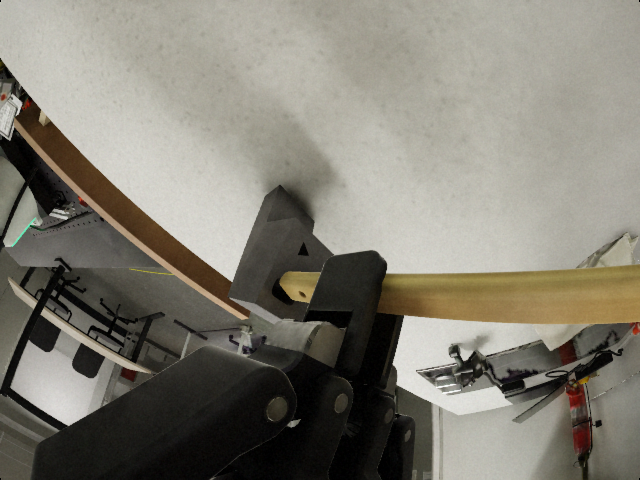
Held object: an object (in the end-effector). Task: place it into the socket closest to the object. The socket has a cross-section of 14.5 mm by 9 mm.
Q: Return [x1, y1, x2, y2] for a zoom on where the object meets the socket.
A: [250, 250, 350, 350]
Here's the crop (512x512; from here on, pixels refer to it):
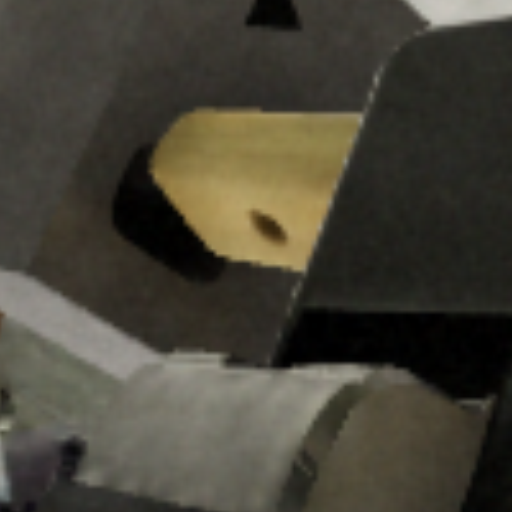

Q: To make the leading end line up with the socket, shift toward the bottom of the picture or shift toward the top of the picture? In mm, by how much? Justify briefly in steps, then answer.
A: Leading end at [196, 182], socket at [178, 215]
Gap along the axis ≈ 1.9 mm
Pushed straight in, it lands at [182, 181]
Its miss has a component of 34.7 px toward the top of the picture
Scale that way ≈ 11.36 px/mm
Offset = 34.7 / 11.36 = 3.1 mm
Final answer: Down, 3.1 mm

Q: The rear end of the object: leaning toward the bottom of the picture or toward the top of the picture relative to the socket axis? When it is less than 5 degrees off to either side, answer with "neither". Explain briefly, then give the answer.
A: Leading end at [196, 182]
10 mm back along its center line: [270, 190]
If it were straight, that would be at [276, 191]
The difference has a component of 0.0 px toward the bottom of the picture
At about 12.23 px/mm, that's 0.0 / 12.23 = 0.0 mm
Its rear end leans asin(0.0 / 10) = 0° that way
Final answer: neither

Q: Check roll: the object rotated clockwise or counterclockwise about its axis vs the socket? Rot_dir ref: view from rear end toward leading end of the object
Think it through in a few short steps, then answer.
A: Across its leading end, its midline runs from [171, 212] to [220, 153]
Matched to the socket, that would run from [179, 220] to [213, 146]
So it's rolled about 17° clockwise
Final answer: Clockwise

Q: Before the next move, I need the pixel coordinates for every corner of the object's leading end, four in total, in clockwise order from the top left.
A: [183, 102], [256, 201], [209, 260], [131, 162]

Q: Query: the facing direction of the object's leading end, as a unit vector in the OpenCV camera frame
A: [-0.69, 0.06, 0.72]

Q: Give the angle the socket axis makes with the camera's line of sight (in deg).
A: 40 degrees

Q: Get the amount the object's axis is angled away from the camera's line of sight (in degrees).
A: 37 degrees
